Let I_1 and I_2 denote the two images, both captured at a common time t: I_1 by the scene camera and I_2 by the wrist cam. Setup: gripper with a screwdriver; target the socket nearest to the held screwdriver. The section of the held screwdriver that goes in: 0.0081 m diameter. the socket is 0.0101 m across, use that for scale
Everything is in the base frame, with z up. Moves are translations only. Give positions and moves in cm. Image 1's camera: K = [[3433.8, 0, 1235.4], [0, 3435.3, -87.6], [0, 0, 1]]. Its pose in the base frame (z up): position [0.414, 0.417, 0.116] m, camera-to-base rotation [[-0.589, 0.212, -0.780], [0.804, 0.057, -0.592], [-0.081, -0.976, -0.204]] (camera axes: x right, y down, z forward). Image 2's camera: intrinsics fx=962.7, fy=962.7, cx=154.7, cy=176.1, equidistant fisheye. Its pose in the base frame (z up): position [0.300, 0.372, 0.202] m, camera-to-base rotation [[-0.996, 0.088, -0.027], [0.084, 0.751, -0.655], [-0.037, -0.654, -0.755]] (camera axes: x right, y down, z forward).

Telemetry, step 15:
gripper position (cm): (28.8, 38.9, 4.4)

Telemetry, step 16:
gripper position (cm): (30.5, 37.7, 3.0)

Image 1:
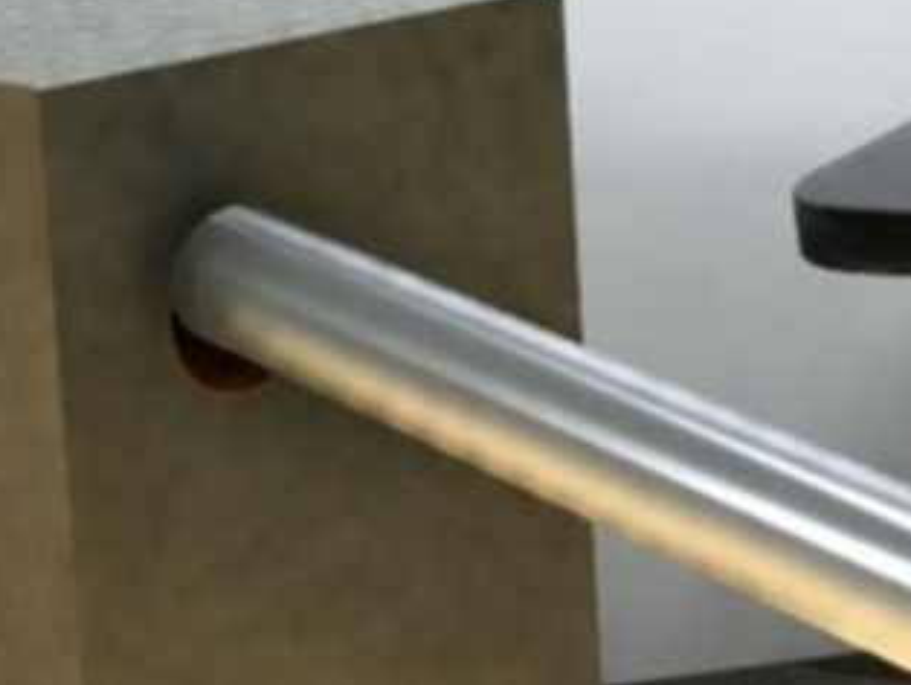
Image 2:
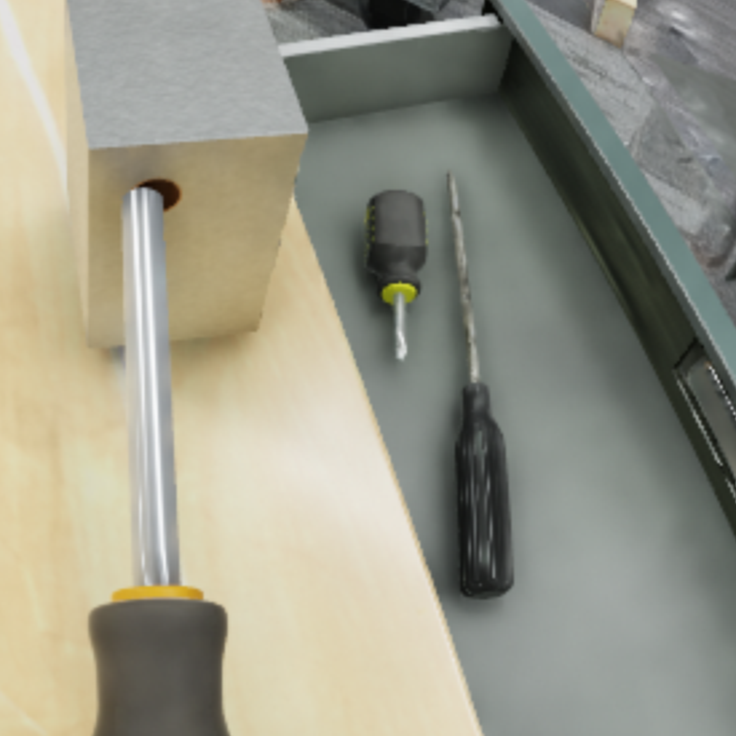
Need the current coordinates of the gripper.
(30.5, 37.7, 3.0)
